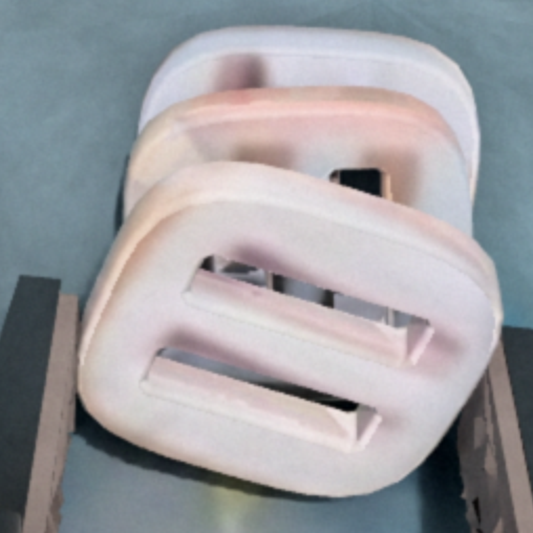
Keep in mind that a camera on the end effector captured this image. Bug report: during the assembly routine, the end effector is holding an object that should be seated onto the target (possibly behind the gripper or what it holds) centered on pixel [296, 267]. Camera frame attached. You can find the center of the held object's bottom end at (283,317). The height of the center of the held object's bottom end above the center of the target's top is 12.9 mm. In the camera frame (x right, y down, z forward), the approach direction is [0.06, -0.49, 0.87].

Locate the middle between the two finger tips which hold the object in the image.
(271,369)
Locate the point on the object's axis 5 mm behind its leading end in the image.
(283,351)
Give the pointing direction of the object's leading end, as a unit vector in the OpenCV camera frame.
[0.06, -0.57, 0.82]
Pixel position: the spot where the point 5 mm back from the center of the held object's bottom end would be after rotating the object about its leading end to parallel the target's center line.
(283,347)
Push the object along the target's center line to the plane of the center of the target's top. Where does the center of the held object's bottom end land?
(283,244)
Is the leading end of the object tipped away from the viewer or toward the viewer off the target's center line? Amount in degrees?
5° toward
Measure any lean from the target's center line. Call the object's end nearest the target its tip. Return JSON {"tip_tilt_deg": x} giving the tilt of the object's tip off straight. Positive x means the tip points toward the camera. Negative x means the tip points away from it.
{"tip_tilt_deg": 5}
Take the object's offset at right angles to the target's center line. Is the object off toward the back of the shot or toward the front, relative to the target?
Toward the front
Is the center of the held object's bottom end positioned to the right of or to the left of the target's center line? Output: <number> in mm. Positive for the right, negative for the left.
-1
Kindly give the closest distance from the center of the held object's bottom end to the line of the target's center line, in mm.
3
